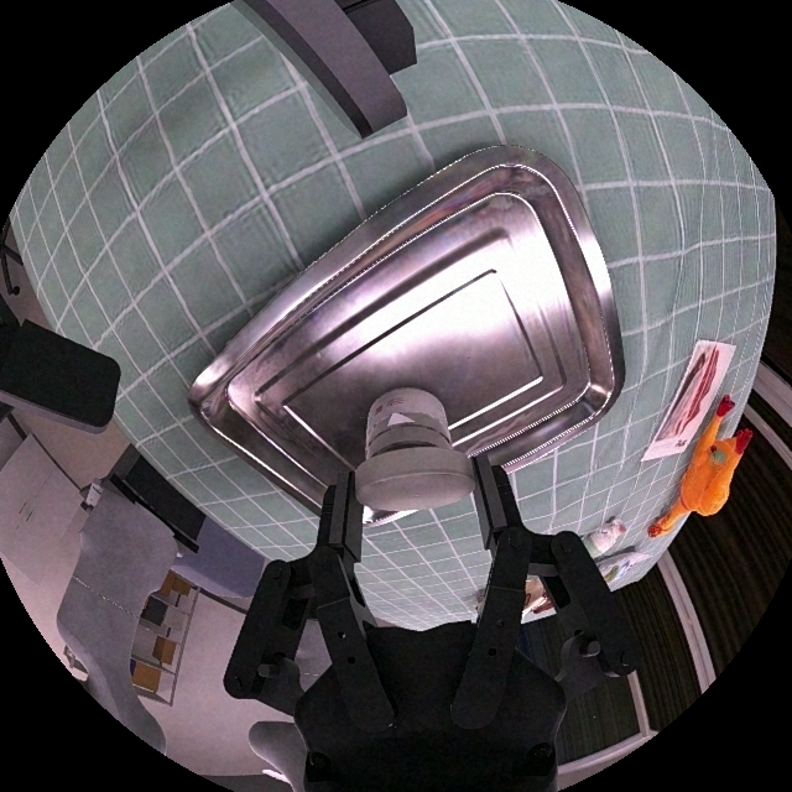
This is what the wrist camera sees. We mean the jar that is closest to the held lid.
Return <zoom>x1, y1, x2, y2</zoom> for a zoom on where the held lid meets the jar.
<zoom>300, 310, 520, 530</zoom>
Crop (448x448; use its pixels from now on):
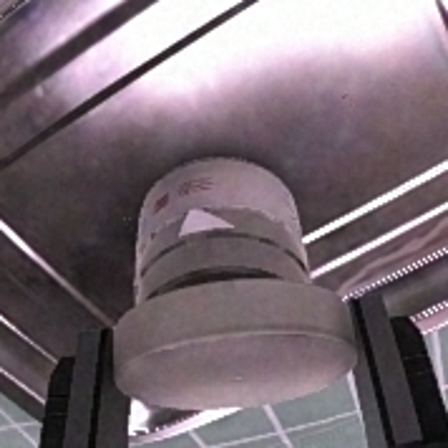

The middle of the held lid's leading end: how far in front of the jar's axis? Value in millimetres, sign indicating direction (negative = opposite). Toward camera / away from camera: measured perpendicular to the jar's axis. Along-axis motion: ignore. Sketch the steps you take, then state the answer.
Leading end at (232, 331), jar at (225, 331)
Gap along the axis ≈ 11.0 mm
Pushed straight on, it lands at (230, 296)
Its miss has a component of 35.0 px toward the viewer
Scale that way ≈ 2.71 px/mm
Offset = 35.0 / 2.71 = 12.9 mm
Answer: +12.9

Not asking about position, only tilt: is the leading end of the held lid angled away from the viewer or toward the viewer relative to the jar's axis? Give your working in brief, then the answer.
If it were straight, the held lid would be seen about 50° from end-on
It's seen about 69° from end-on
Its back end leans 69 - 50 = 19° away from the viewer, so its leading end points toward the viewer
Answer: Toward

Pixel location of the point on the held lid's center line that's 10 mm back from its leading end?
(236, 373)

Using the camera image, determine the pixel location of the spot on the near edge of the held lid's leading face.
(231, 279)

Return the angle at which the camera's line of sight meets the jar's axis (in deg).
50

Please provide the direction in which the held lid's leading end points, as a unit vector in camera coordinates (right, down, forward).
[-0.06, -0.80, 0.59]

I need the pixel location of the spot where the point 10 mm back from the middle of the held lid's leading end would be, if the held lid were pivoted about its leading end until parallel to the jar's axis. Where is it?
(235, 366)
